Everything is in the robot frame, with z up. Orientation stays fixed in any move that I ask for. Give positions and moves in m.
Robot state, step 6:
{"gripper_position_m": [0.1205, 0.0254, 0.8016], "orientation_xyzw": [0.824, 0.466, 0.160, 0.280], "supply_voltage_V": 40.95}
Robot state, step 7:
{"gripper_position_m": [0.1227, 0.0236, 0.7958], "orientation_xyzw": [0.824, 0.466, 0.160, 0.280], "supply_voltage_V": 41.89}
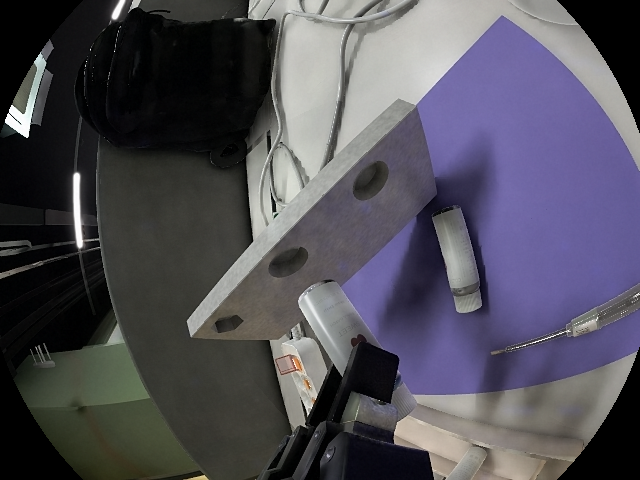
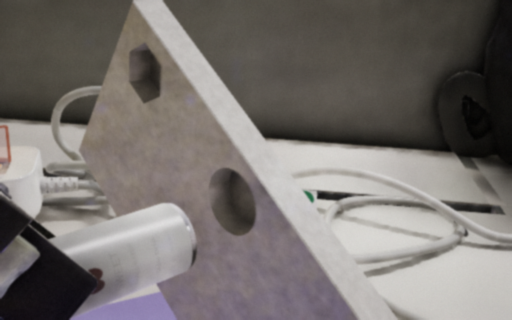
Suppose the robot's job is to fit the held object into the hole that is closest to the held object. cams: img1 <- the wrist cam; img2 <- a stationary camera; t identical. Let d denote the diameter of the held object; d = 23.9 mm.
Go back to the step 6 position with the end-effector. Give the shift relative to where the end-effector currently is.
[-0.0022, 0.0018, 0.0058]
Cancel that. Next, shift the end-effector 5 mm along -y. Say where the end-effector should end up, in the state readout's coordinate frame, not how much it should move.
[0.1227, 0.0186, 0.7958]
